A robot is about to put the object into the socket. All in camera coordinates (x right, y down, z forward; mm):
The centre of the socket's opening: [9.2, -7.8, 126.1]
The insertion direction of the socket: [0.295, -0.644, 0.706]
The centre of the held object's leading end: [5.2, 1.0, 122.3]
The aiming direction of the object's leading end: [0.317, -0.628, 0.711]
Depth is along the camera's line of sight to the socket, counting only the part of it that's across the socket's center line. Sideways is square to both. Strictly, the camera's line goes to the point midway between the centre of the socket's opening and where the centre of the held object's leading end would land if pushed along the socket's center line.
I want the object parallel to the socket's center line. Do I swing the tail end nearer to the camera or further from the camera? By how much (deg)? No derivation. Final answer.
0°

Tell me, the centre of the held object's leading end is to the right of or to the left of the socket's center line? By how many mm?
0 mm

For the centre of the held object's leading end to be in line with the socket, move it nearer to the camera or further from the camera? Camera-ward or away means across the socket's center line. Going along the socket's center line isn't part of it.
nearer

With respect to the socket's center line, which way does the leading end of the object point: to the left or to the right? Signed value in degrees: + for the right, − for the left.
1
